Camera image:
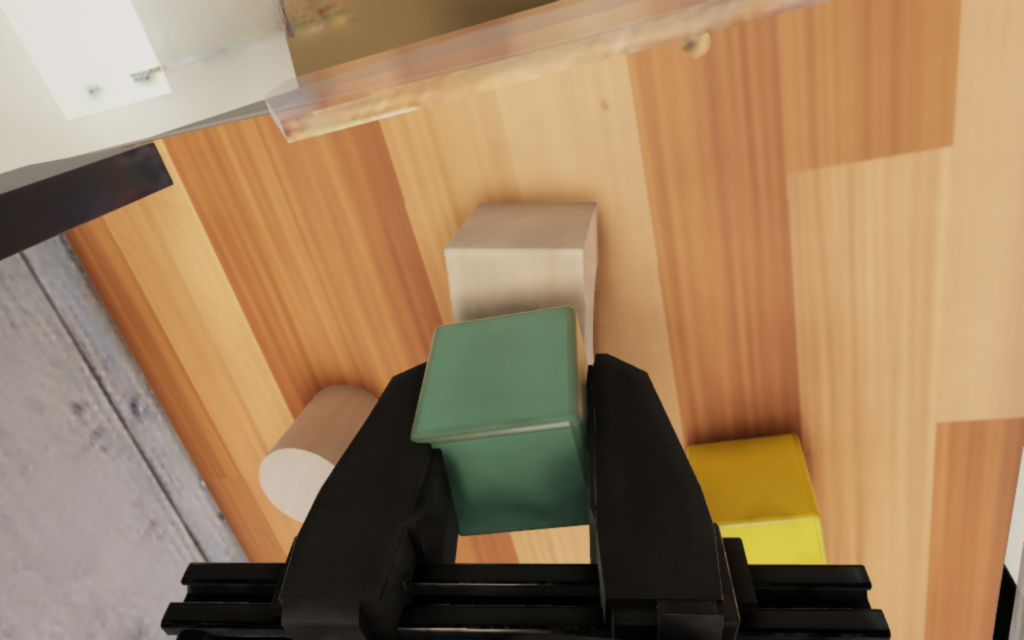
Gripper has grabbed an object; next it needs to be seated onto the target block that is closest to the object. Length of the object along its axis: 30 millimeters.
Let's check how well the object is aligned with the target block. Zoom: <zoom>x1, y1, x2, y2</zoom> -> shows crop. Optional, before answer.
<zoom>240, 50, 790, 600</zoom>
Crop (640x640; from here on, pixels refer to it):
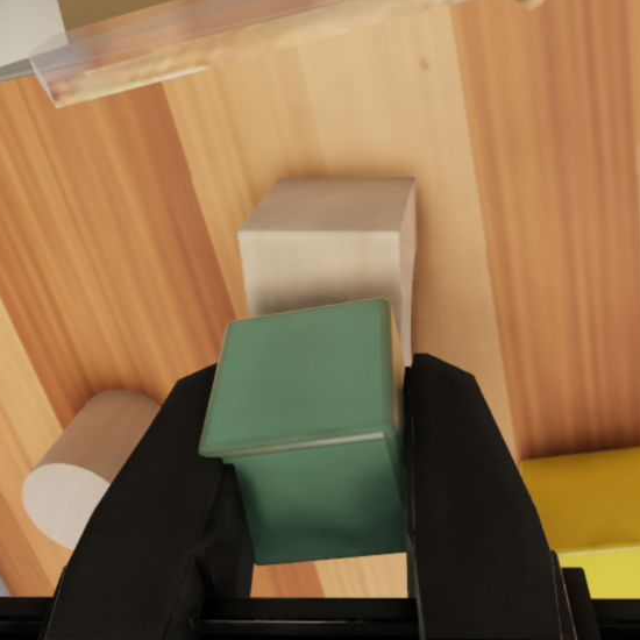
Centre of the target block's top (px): (328,379)
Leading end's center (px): (324,367)
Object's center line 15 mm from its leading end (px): (320,430)
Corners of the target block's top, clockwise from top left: (234,230), (399,231), (408,508), (272,496)
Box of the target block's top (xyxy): [234, 230, 408, 508]
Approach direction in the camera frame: [0.21, -0.47, 0.86]
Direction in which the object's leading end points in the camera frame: [0.06, -0.62, 0.78]
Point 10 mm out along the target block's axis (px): (317,410)
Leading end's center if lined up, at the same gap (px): (319,405)
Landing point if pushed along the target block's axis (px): (333,343)
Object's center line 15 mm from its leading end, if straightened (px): (305,417)
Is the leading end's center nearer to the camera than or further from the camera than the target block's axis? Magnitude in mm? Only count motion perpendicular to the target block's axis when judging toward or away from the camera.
8 mm nearer
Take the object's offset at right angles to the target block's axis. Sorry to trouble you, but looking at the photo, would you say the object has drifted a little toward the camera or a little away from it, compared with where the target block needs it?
toward
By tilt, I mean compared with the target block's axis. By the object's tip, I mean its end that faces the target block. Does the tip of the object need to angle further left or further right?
Further right
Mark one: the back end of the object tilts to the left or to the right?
right
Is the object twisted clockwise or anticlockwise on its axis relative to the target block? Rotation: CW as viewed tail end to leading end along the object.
Anticlockwise
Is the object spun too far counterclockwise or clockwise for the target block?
Counterclockwise
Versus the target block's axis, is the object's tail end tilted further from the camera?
Yes
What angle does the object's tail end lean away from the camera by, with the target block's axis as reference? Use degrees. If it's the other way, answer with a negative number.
7
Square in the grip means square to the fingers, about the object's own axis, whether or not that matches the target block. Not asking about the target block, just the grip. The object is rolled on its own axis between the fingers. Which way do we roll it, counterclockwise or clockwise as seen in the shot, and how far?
Clockwise, 9°
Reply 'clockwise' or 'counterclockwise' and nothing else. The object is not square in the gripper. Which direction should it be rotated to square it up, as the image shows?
clockwise
